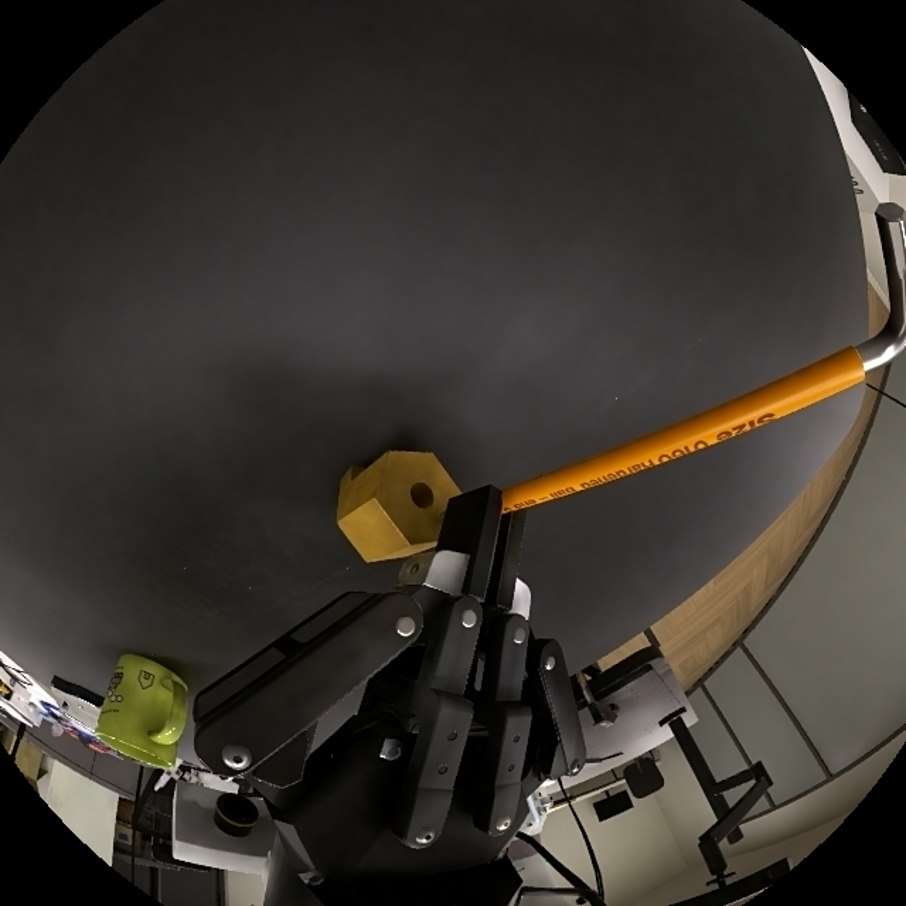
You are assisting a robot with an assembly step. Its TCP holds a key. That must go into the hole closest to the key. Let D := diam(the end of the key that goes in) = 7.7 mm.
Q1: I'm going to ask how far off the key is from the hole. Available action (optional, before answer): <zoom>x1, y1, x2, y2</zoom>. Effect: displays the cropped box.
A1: <zoom>350, 420, 500, 570</zoom>
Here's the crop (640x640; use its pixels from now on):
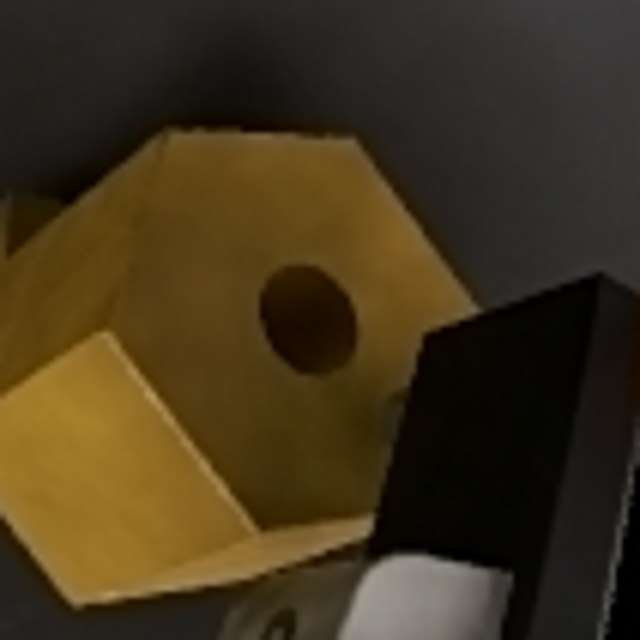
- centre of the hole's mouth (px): (310, 320)
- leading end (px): (396, 426)
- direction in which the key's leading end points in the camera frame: [-0.62, 0.32, 0.72]
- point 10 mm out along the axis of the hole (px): (375, 283)
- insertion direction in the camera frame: [-0.63, 0.40, 0.67]
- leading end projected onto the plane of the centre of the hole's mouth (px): (383, 432)
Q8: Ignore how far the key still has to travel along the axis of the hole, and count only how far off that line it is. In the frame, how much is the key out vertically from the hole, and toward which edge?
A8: 12 mm, toward the bottom edge
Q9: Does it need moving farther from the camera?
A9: No.
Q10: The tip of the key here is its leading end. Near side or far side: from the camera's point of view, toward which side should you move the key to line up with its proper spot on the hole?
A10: Near side
